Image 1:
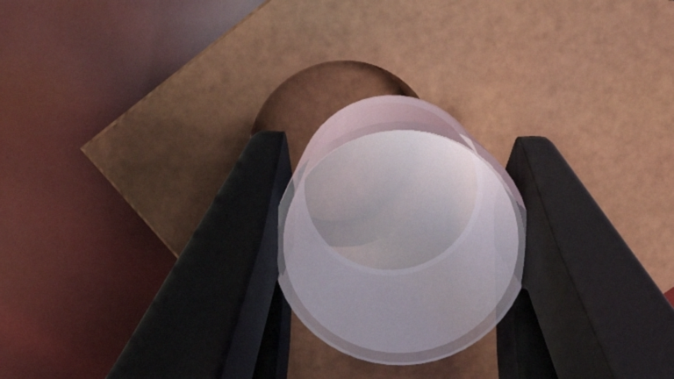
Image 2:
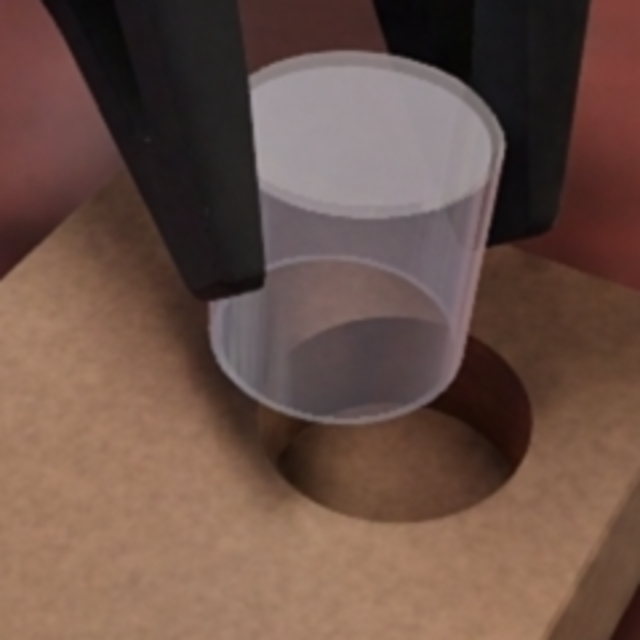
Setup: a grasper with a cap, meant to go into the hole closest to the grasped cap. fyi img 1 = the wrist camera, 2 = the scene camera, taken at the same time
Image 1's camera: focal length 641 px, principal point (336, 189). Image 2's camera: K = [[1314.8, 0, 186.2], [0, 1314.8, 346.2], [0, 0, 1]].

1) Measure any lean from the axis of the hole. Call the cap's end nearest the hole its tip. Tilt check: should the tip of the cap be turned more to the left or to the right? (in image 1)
left
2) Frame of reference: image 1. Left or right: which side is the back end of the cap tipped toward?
Left
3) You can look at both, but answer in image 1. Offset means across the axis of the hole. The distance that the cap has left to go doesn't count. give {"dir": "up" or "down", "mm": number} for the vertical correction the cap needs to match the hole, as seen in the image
{"dir": "up", "mm": 2.3}
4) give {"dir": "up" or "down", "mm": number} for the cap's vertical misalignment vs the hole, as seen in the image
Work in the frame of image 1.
{"dir": "down", "mm": 2.3}
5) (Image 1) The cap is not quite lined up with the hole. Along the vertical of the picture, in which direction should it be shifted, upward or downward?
Upward
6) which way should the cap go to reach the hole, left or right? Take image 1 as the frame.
left
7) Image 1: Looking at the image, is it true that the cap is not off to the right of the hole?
No
